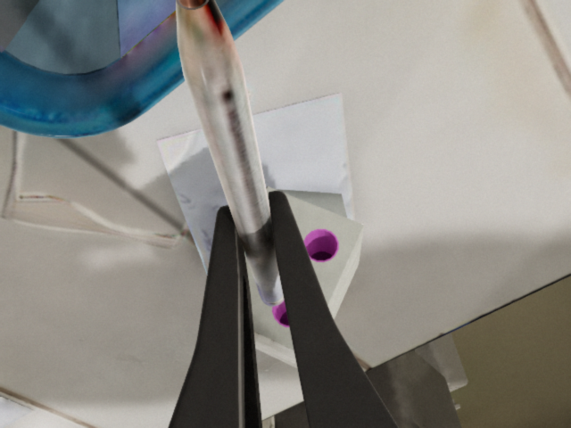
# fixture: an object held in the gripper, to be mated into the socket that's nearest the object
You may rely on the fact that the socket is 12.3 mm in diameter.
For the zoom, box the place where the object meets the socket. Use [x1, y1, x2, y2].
[230, 250, 340, 360]
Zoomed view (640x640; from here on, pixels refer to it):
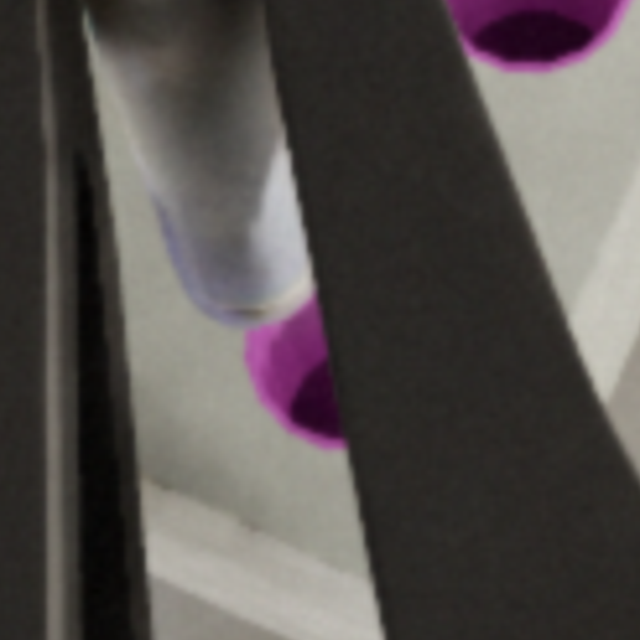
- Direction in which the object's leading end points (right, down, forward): [0.06, 0.41, 0.91]
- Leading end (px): (249, 257)
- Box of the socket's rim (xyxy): [255, 249, 450, 440]

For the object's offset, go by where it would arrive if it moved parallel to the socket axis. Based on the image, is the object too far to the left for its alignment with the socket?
Yes

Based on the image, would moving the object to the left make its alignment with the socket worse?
Yes
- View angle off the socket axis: 14°
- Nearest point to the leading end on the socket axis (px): (308, 177)
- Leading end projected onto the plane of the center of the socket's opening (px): (303, 412)
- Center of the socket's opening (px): (353, 344)
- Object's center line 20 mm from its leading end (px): (217, 137)

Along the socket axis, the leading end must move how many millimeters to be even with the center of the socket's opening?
Can't tell exactly when looking along the axis: about 18 to 40 mm. A side view would settle it.

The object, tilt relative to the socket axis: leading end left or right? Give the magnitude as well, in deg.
1° left

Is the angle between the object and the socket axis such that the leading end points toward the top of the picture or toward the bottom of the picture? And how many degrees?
1° down
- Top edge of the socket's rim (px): (352, 247)

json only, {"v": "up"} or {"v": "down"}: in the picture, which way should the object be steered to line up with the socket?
{"v": "up"}

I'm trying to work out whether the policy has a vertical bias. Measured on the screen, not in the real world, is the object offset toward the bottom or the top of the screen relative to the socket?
Bottom
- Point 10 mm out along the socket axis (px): (342, 304)
